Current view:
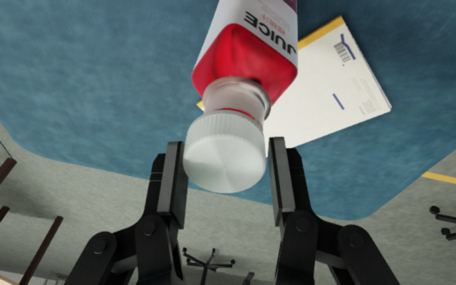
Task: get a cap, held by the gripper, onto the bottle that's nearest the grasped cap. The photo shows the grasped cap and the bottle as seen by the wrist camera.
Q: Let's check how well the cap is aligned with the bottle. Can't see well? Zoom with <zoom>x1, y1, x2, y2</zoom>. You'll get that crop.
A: <zoom>170, 70, 290, 190</zoom>
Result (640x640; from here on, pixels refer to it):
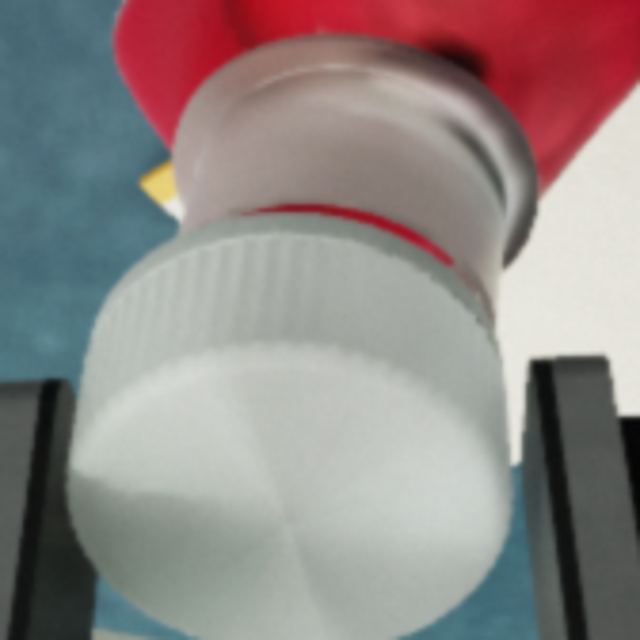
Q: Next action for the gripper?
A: Tilt the cap's rear end 5.9° left and 9.6° away from the camera, pivoting on its leading end. Move the cap 2.1 mm right. Then push it straight on.
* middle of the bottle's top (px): (328, 321)
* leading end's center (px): (296, 381)
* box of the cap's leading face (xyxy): [89, 209, 502, 523]
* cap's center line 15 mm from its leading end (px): (292, 489)
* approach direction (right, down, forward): [0.14, -0.76, 0.63]
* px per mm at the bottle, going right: 9.8
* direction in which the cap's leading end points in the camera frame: [0.02, -0.66, 0.75]
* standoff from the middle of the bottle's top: 8.9 mm
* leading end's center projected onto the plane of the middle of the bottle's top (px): (308, 315)
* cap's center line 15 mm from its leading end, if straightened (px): (272, 503)
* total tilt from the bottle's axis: 11.2°
